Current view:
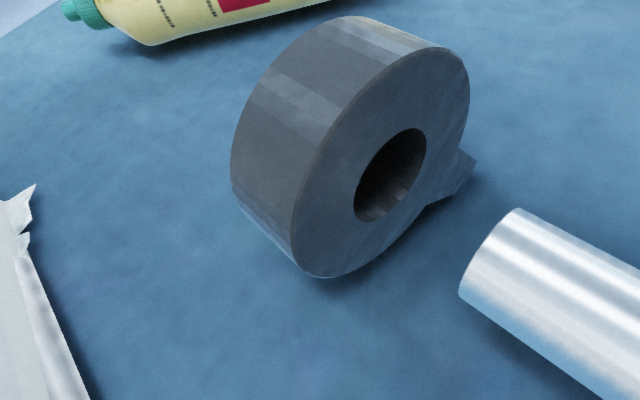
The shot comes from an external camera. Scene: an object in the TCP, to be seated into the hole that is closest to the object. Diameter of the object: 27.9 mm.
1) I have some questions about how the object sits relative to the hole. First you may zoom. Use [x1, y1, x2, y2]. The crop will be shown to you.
[250, 20, 590, 360]
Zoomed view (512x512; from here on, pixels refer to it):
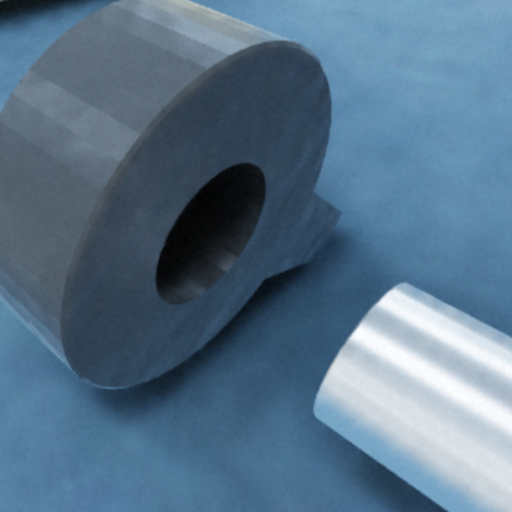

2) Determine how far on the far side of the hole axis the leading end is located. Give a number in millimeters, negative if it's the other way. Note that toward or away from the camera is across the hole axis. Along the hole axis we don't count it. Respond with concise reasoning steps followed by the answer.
Leading end at (361, 351), hole at (213, 237)
Gap along the axis ≈ 30.9 mm
Pushed straight in, it lands at (225, 260)
Its miss has a component of 23.5 px farther from the camera
Scale that way ≈ 2.19 px/mm
Offset = 23.5 / 2.19 = 10.7 mm
Answer: 10.7

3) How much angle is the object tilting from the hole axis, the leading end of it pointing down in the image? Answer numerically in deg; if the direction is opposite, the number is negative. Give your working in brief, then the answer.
Leading end at (361, 351)
20 mm back along its center line: (477, 422)
If it were straight, that would be at (473, 426)
The difference has a component of 5.5 px up in the image
At about 6.44 px/mm, that's 5.5 / 6.44 = 0.9 mm
Its tail end leans asin(0.9 / 20) = 3° that way, so its leading end points down in the image
Answer: 3

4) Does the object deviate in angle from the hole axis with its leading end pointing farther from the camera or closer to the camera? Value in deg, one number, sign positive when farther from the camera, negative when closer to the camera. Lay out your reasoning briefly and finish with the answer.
If it were straight, the object would be seen about 80° from end-on
It's seen about 79° from end-on
Its tail end leans 80 - 79 = 1° closer to the camera, so its leading end points farther from the camera
Answer: 1
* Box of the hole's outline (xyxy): [155, 163, 265, 304]
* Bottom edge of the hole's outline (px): (167, 303)
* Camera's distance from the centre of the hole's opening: 11.6 cm
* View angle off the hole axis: 64 degrees
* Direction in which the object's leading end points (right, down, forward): [-0.67, -0.48, 0.56]
